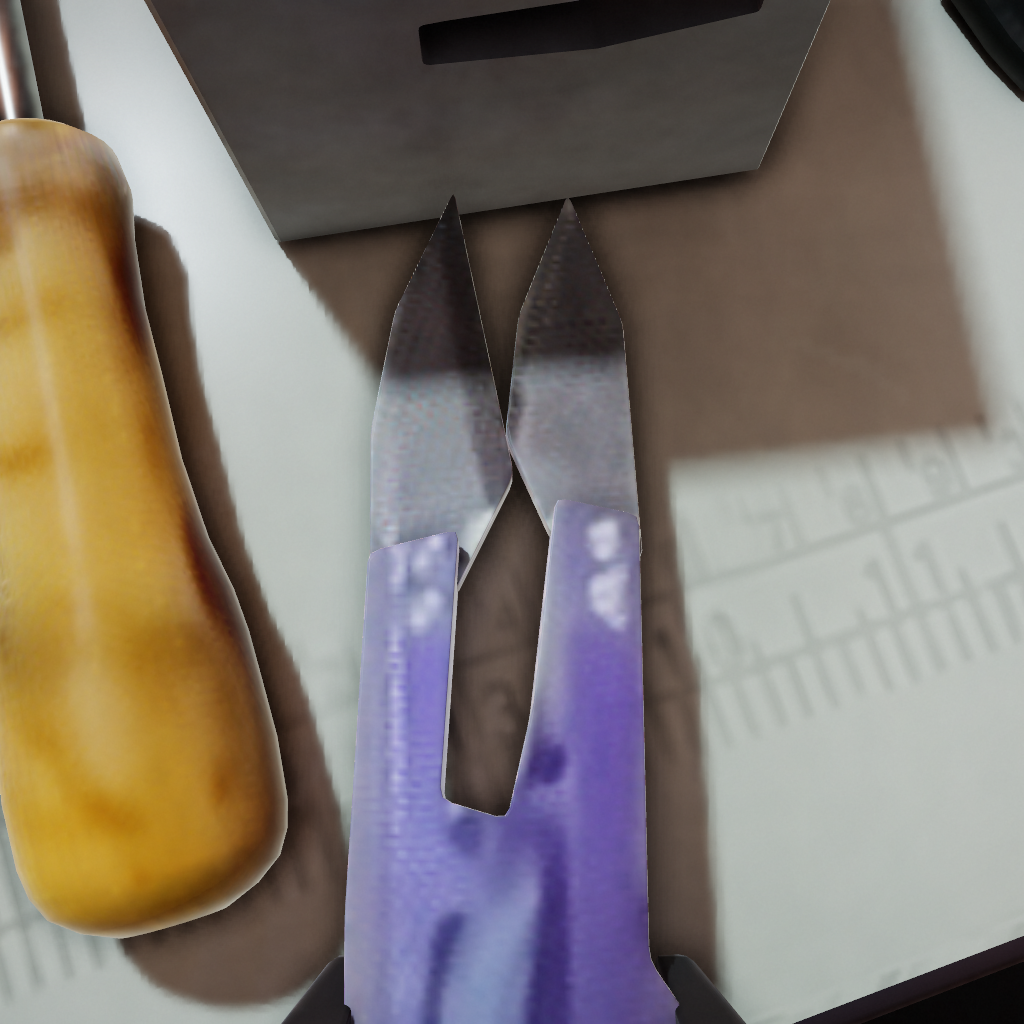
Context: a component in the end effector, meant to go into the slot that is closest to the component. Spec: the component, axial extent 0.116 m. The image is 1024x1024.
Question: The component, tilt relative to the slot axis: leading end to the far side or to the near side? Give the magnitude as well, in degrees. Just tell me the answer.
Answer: far side, 9.9°

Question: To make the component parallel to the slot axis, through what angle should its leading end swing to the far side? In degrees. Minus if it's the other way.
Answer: -9.9
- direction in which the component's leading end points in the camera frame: [0.02, -0.95, 0.32]
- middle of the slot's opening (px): (592, 24)
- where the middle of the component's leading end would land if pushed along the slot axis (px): (504, 166)

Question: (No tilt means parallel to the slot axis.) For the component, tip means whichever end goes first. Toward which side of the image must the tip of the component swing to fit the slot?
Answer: Left

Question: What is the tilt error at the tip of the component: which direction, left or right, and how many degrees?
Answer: Right, 8.6°
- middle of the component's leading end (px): (509, 197)
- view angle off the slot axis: 58.1°

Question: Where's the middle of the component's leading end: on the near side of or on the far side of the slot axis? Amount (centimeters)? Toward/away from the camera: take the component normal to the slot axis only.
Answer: far side, 2.26 cm

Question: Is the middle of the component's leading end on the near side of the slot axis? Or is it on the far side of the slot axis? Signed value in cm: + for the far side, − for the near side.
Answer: +2.26

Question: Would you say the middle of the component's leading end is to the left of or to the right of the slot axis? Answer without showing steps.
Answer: left
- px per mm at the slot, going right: 11.6
